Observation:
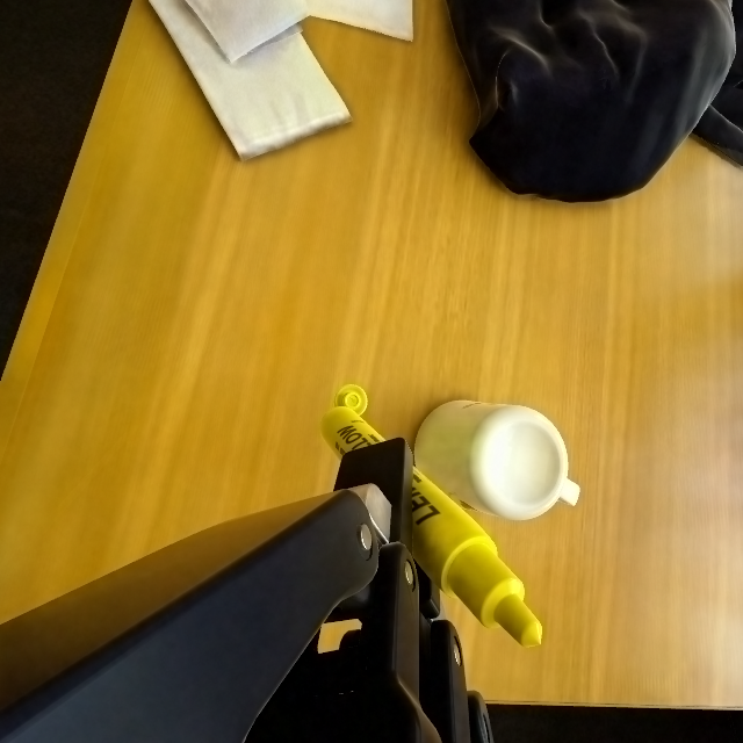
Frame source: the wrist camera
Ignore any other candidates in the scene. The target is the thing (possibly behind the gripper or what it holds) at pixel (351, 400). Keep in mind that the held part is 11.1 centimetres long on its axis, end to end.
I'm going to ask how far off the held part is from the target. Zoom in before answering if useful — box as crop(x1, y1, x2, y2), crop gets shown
crop(270, 360, 390, 480)
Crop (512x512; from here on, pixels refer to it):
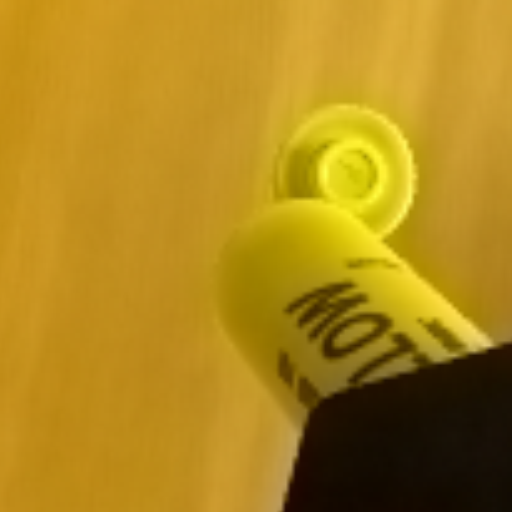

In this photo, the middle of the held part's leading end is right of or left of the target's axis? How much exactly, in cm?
left, 1.10 cm

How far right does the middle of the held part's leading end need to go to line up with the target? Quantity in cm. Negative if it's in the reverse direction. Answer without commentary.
+1.10

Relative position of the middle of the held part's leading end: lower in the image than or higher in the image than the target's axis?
lower

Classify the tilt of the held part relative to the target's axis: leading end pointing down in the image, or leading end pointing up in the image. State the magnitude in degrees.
up, 20.1 degrees

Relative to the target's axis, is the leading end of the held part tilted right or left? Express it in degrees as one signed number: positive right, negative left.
-12.5

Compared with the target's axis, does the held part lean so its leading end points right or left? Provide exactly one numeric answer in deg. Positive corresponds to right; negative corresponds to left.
-12.5
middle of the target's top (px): [348, 174]
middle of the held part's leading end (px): [290, 278]
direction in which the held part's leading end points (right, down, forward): [-0.40, -0.22, 0.89]
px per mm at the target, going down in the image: 7.9
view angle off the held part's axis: 28.3 degrees

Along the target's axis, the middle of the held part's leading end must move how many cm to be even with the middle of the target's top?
Hard to tell when looking along the axis: roughly 1.90 to 4.00 cm. A look from the side would help.
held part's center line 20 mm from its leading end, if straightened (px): [317, 278]
